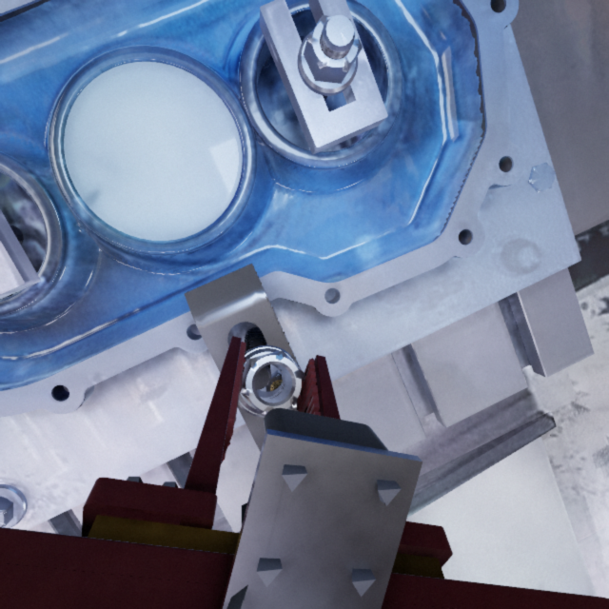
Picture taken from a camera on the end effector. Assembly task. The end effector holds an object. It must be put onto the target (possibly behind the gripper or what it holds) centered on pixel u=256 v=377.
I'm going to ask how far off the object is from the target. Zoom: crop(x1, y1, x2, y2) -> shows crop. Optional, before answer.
crop(210, 330, 320, 440)
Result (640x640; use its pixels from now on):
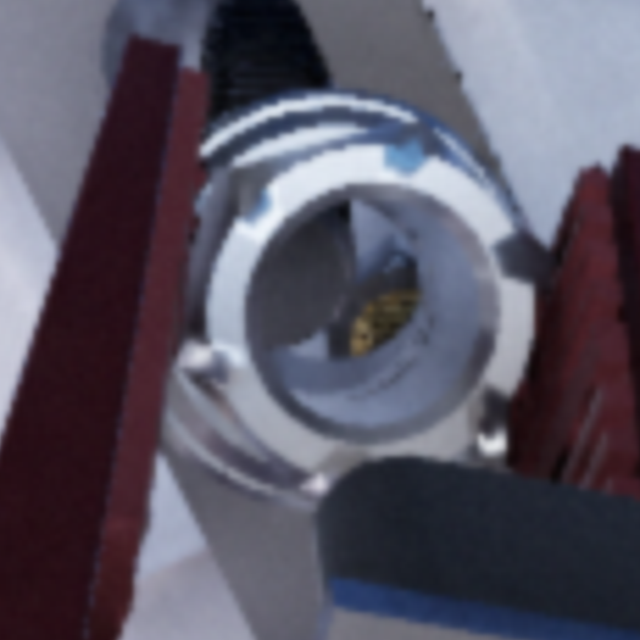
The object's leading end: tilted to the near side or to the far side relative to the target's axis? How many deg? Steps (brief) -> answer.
Leading end at [324, 294]
20 mm back along its center line: [362, 308]
If it were straight, that would be at [333, 390]
The difference has a component of 75.7 px to the near side
At about 13.77 px/mm, that's 75.7 / 13.77 = 5.5 mm
Its rear end leans asin(5.5 / 20) = 16° that way, so its leading end points to the far side
Answer: 16° to the far side
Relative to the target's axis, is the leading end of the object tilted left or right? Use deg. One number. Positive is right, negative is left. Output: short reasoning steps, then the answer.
Leading end at [324, 294]
20 mm back along its center line: [362, 308]
If it were straight, that would be at [333, 390]
The difference has a component of 33.6 px right
At about 14.46 px/mm, that's 33.6 / 14.46 = 2.3 mm
Its rear end leans asin(2.3 / 20) = 7° that way, so its leading end points left
Answer: -7
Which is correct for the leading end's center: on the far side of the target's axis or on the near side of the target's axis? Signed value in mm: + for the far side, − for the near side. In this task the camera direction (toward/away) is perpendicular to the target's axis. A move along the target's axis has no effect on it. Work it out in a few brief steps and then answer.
Leading end at [324, 294], target at [269, 276]
Gap along the axis ≈ 10.9 mm
Pushed straight on, it lands at [320, 250]
Its miss has a component of 22.7 px to the near side
Scale that way ≈ 11.62 px/mm
Offset = 22.7 / 11.62 = 2.0 mm
Answer: -2.0
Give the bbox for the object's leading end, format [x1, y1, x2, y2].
[117, 90, 523, 504]
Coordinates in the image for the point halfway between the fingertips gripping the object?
[366, 221]
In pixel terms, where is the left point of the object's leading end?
[116, 311]
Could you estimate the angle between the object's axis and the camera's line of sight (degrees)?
8
